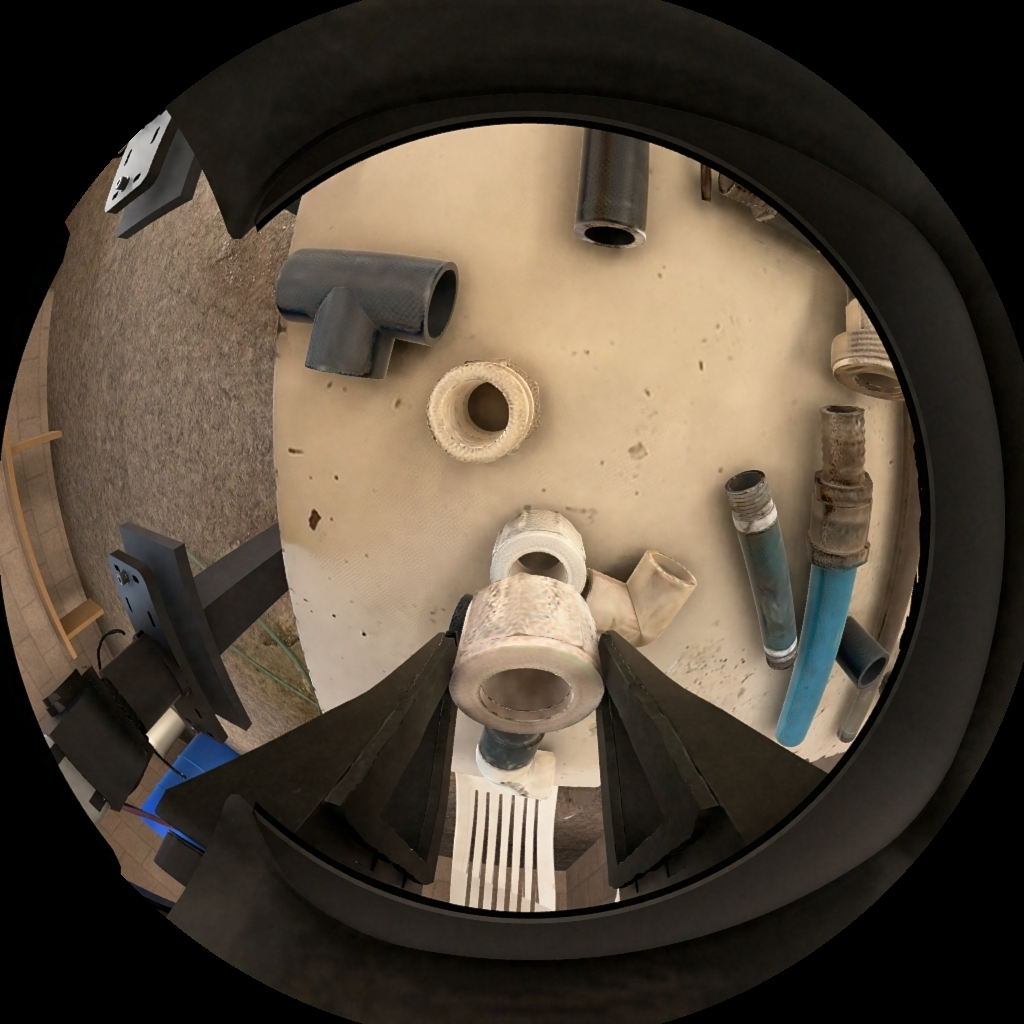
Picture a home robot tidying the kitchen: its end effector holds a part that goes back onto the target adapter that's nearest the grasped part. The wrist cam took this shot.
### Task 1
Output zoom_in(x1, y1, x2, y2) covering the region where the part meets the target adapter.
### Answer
zoom_in(380, 480, 640, 740)
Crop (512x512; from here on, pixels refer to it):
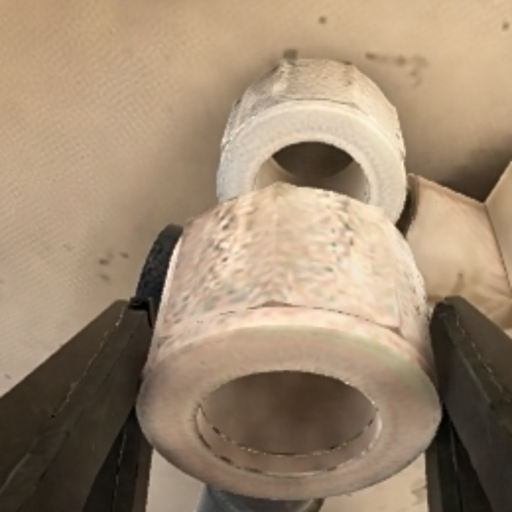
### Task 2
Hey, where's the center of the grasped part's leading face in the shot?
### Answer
(292, 286)
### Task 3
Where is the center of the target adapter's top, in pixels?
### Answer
(310, 192)
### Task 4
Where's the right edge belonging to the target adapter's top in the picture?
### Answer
(406, 197)
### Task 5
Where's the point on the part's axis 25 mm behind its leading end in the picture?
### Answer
(288, 416)
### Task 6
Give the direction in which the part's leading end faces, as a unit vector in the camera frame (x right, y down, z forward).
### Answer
[0.06, -0.43, 0.90]
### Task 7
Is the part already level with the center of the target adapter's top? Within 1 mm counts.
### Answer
no
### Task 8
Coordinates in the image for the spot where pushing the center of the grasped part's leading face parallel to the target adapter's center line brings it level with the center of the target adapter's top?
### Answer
(300, 175)
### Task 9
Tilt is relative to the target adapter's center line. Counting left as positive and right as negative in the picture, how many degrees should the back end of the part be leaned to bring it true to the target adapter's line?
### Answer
1.8°
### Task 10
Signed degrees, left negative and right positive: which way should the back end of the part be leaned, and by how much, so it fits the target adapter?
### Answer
-1.8°
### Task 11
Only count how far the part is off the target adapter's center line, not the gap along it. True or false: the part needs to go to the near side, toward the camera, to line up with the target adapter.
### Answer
False
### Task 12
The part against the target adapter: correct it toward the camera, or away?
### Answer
away
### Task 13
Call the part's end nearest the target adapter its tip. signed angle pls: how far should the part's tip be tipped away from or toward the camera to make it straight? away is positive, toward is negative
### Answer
+5.6°
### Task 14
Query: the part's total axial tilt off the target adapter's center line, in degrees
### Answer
5.9°
